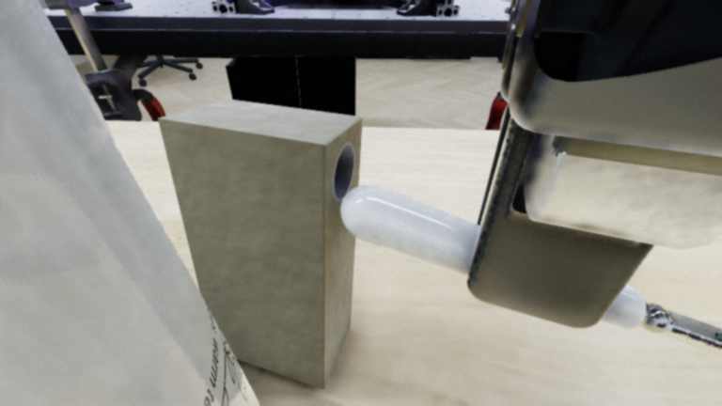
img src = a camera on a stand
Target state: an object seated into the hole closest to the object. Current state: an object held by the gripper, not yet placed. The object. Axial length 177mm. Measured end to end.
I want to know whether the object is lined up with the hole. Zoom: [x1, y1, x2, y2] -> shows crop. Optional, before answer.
[250, 70, 540, 360]
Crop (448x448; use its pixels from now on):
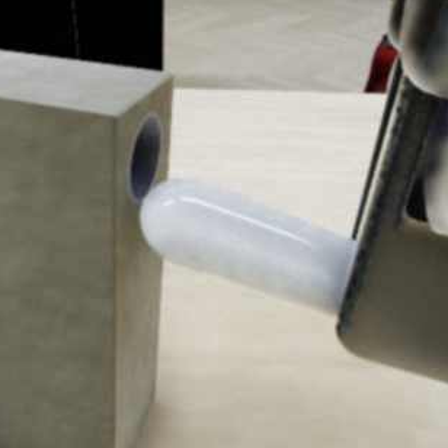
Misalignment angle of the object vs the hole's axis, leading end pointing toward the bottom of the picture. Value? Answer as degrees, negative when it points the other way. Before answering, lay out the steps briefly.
Leading end at [144, 204]
20 mm back along its center line: [272, 251]
If it were straight, that would be at [278, 231]
The difference has a component of 21.1 px toward the bottom of the picture
At about 7.09 px/mm, that's 21.1 / 7.09 = 3.0 mm
Its back end leans asin(3.0 / 20) = 9° that way, so its leading end points toward the top of the picture
So: -9
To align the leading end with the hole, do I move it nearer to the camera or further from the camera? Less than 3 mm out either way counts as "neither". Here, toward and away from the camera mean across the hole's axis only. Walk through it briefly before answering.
Leading end at [144, 204], hole at [146, 158]
Gap along the axis ≈ 2.8 mm
Pushed straight in, it lands at [126, 200]
Its miss has a component of 12.0 px nearer to the camera
Scale that way ≈ 2.0 px/mm
Offset = 12.0 / 2.0 = 6.0 mm
So: Further
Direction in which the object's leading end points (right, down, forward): [-0.92, -0.33, 0.22]
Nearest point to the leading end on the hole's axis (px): [163, 161]
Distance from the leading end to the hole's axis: 9.3 mm
